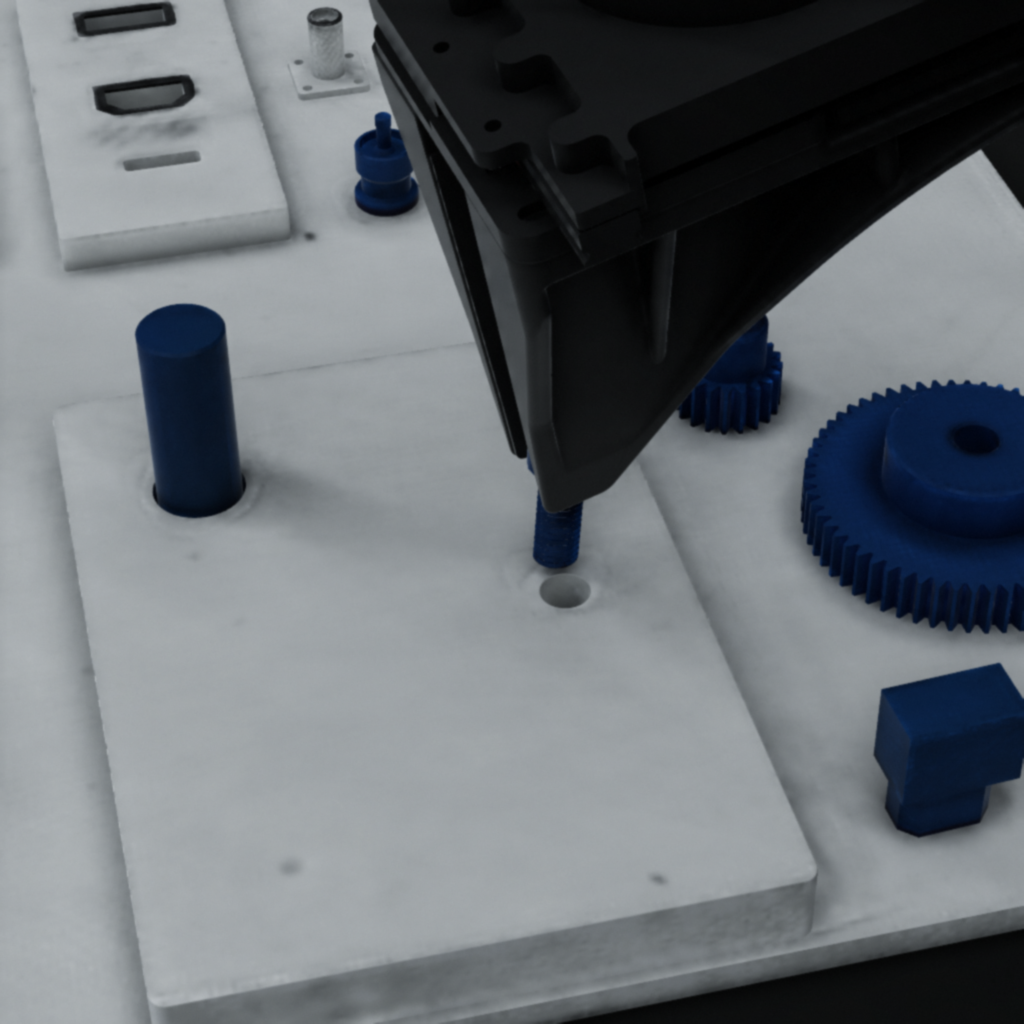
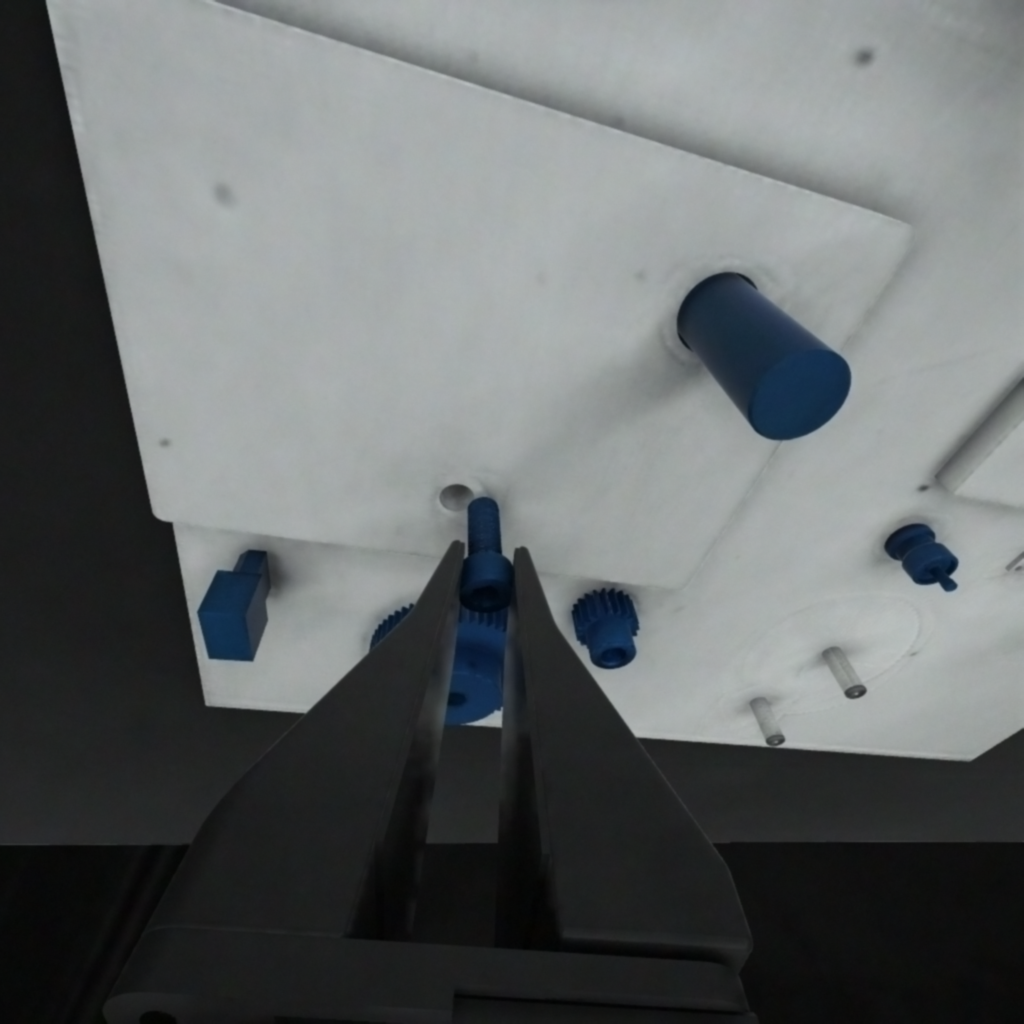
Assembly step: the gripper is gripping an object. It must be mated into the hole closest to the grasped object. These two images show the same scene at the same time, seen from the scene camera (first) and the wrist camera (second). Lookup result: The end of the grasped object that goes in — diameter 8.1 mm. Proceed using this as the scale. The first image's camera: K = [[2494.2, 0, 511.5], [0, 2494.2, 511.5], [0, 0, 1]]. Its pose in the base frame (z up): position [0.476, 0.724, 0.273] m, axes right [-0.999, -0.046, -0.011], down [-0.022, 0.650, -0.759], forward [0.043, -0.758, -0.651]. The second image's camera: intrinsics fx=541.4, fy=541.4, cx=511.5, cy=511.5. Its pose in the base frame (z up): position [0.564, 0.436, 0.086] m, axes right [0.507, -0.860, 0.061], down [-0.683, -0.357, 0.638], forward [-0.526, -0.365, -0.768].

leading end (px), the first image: (555, 555)
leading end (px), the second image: (483, 508)
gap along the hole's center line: 2.4 mm
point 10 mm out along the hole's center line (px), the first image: (565, 547)
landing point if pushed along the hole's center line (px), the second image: (483, 502)
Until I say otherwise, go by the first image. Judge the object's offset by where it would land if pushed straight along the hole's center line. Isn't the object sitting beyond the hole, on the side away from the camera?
Yes
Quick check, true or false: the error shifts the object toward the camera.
False
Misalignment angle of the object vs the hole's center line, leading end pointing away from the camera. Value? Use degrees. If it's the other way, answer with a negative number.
-2
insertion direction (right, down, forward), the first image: [0.01, 0.76, 0.65]
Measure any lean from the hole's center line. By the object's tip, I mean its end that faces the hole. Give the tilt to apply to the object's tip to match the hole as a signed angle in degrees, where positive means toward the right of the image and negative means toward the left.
+4°
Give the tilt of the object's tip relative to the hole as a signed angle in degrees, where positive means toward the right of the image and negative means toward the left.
-4°
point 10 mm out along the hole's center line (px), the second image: (456, 523)
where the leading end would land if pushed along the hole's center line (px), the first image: (555, 565)
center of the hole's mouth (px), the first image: (565, 590)
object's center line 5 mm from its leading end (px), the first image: (557, 533)
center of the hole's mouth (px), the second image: (457, 498)
